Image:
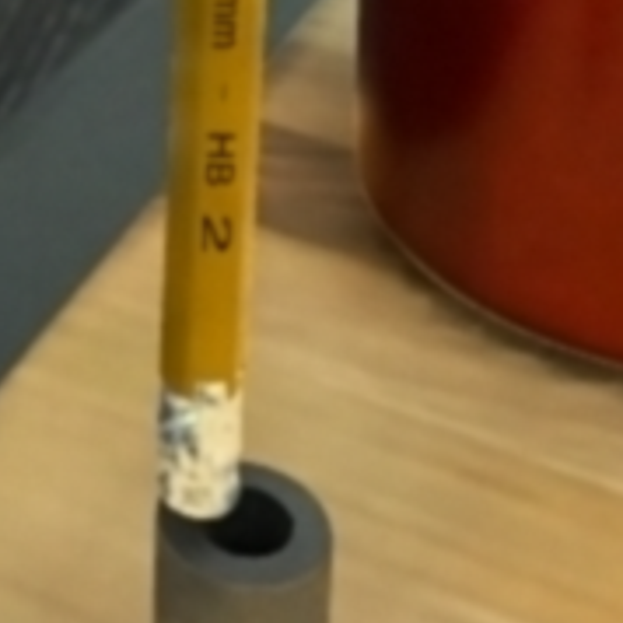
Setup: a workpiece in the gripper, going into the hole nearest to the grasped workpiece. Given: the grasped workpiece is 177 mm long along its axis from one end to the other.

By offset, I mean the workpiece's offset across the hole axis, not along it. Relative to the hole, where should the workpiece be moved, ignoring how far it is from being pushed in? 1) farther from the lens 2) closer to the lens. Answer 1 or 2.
1
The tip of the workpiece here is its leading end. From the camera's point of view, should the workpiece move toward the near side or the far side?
Toward the far side.
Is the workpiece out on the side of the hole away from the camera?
No
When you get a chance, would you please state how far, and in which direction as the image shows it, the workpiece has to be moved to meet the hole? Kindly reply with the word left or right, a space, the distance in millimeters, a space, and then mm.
right 4 mm
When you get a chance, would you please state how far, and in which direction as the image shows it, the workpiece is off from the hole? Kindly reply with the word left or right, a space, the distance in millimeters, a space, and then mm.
left 4 mm
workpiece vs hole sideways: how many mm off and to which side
4 mm, left
